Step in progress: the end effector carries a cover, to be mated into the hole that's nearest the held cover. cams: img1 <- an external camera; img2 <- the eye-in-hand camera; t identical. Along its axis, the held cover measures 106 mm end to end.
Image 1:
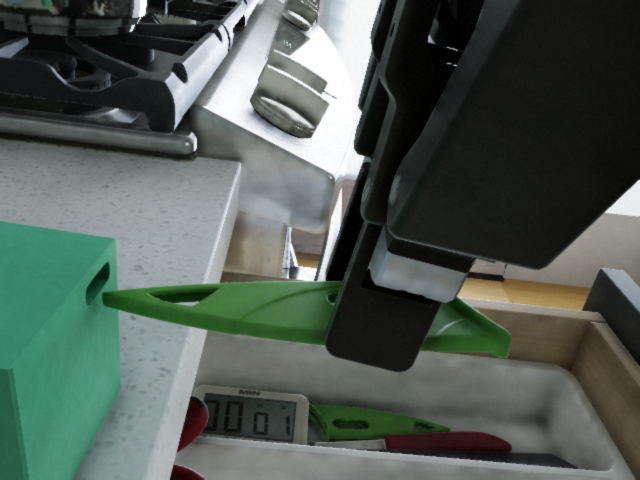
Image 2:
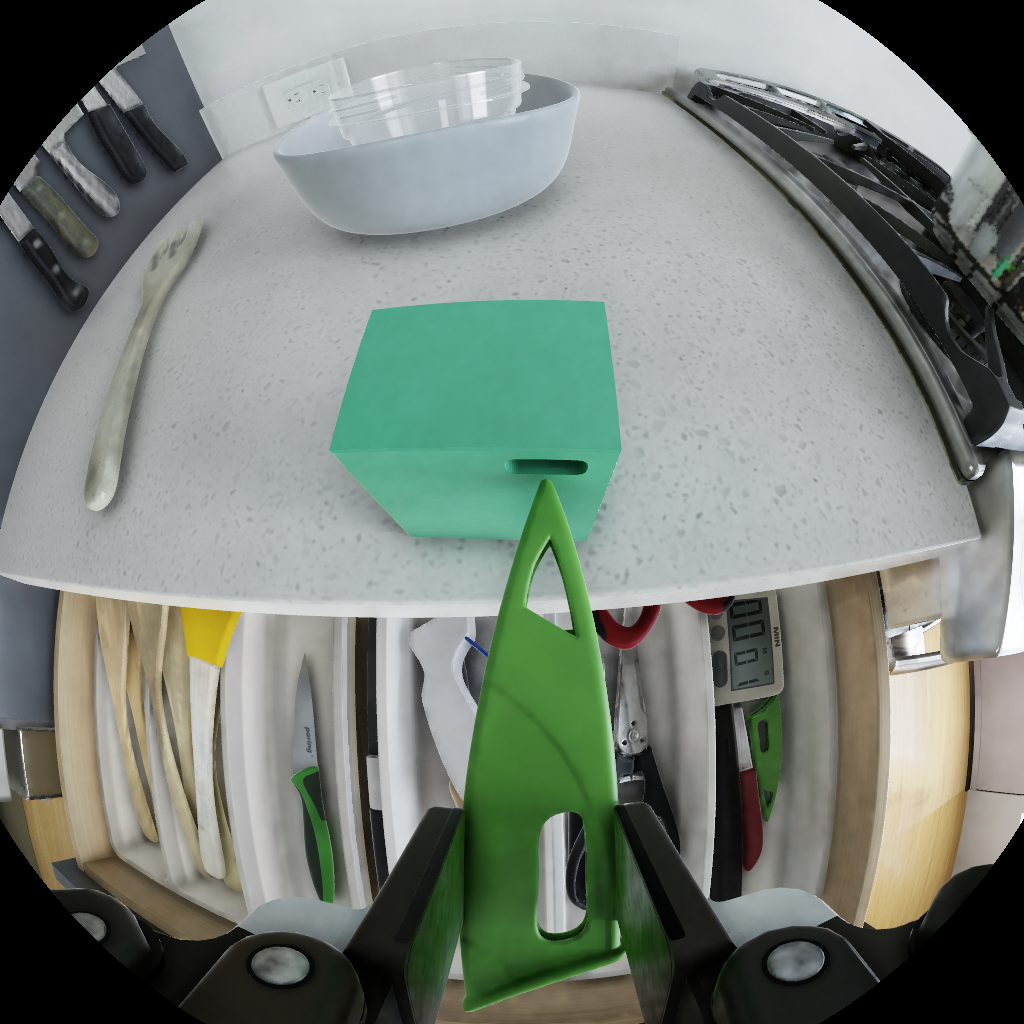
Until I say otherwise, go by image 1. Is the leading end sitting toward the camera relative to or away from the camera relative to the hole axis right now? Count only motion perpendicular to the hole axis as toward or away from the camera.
Away
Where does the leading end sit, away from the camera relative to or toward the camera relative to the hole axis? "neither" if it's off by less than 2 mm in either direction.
Away
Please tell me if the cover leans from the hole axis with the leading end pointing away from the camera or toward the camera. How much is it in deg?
Away, 4°
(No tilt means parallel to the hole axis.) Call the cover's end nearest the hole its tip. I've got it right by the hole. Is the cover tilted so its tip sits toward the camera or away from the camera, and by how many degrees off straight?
Tip away from the camera, 4°
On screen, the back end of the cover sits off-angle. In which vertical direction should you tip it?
Down
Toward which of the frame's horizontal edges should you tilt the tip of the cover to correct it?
Toward the top edge
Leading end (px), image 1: [103, 298]
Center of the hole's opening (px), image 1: [98, 283]
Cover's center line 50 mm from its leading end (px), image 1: [288, 311]
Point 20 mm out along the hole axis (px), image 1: [173, 294]
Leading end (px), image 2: [546, 484]
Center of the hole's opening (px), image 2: [546, 467]
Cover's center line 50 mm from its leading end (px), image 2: [536, 753]
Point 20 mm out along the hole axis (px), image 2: [544, 572]
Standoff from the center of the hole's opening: 1.3 mm
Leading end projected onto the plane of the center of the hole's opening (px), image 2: [546, 478]
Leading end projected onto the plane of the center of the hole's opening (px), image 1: [99, 298]
